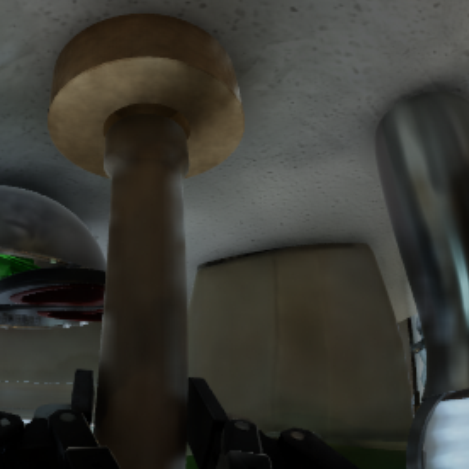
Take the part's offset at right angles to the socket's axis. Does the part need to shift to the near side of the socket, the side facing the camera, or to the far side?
near

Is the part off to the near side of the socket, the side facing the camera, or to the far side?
far
